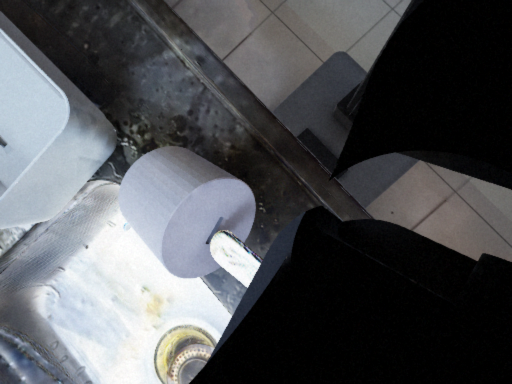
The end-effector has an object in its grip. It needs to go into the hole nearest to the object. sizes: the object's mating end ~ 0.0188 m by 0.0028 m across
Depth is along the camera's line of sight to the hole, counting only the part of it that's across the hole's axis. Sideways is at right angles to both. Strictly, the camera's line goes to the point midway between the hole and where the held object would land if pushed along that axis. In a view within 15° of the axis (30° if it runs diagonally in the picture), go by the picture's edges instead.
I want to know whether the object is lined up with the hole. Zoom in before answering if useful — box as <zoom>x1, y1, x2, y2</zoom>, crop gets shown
<zoom>180, 190, 280, 290</zoom>
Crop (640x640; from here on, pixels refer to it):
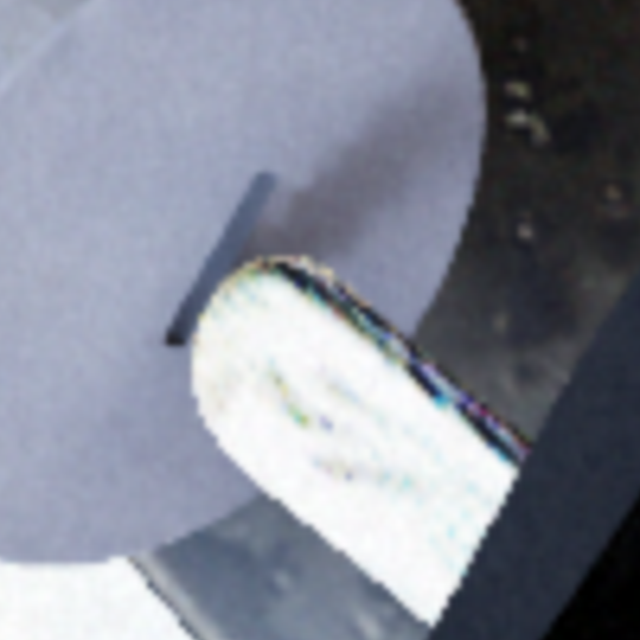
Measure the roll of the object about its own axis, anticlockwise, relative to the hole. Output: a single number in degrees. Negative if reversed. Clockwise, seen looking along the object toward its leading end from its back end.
-0.4
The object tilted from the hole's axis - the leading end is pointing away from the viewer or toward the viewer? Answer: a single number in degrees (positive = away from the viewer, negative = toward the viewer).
5.2
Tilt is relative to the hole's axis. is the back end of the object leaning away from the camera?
no
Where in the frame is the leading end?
[214, 304]
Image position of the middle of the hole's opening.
[221, 259]
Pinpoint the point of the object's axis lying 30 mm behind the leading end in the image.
[407, 472]
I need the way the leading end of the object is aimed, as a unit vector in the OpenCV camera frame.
[-0.64, -0.35, 0.68]
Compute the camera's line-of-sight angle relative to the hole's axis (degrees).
49.8 deg
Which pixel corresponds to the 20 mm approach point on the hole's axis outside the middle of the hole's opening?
[354, 370]
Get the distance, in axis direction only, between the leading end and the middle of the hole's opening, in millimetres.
1.2 mm
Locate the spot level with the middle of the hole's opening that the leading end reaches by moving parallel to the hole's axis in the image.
[207, 298]
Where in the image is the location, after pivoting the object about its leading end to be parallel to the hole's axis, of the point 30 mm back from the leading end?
[420, 484]
